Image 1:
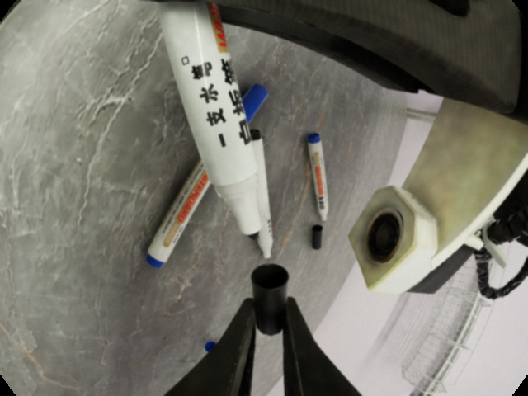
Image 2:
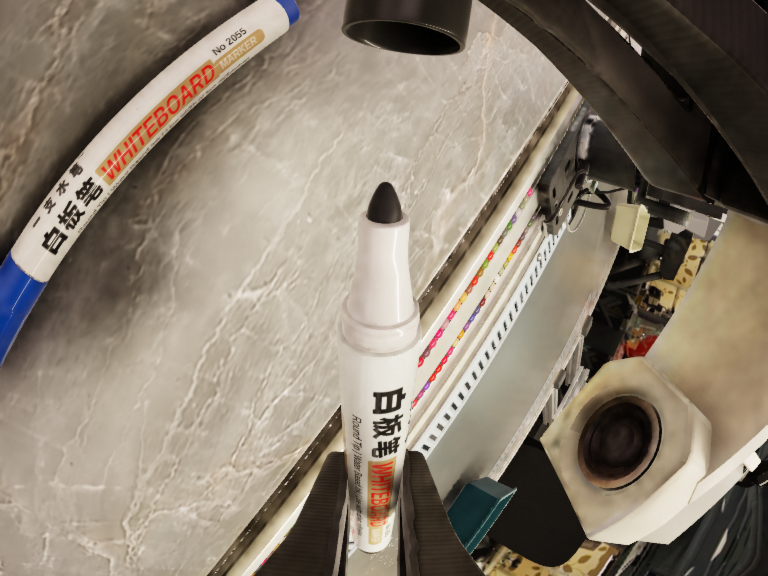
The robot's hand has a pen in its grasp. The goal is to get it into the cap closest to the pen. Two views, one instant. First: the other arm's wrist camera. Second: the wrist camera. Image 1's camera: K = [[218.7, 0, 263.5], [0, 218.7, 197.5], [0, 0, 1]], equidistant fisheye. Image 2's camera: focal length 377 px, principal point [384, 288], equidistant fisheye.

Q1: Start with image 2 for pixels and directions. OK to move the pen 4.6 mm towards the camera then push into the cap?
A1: Not yet. Tilt the pen's tail end 6° left and 11° towards the camera, pivoting on its leading end. Then make that move, and push it straight in.
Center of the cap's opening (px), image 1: [269, 275]
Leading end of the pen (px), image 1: [255, 239]
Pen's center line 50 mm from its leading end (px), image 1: [205, 76]
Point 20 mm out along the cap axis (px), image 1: [269, 231]
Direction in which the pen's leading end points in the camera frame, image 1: [0.22, 0.84, 0.50]
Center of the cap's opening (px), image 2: [403, 39]
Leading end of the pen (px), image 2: [385, 181]
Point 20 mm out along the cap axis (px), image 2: [377, 206]
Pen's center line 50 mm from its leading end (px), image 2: [375, 424]
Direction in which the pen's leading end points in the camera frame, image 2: [0.04, -0.83, -0.55]
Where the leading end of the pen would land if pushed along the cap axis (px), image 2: [406, 49]
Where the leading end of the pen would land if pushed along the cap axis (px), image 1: [257, 277]
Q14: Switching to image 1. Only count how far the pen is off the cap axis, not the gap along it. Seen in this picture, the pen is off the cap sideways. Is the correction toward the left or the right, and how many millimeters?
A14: Toward the right, 4.6 mm
